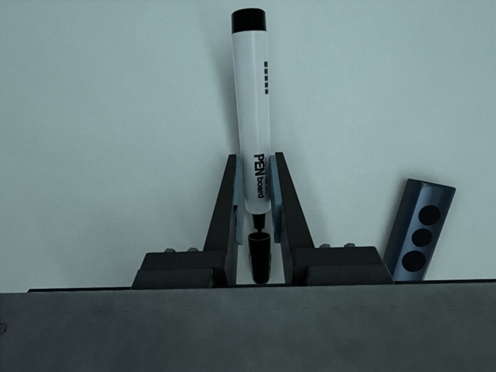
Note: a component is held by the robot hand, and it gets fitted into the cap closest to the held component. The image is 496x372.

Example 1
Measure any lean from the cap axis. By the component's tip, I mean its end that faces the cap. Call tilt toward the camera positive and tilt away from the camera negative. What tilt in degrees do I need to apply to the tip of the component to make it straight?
+16°

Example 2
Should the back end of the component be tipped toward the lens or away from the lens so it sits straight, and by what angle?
Away from the lens, 16°

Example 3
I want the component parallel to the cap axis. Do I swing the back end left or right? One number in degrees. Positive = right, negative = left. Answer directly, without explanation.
0
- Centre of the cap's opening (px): x=259, y=235
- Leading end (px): x=259, y=233
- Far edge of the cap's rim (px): x=258, y=232
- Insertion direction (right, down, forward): [0.05, 0.99, 0.16]
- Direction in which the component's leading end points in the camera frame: [0.06, 0.90, 0.43]
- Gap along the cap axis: 1.9 mm
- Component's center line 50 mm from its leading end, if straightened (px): x=256, y=158
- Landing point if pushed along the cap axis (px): x=259, y=236
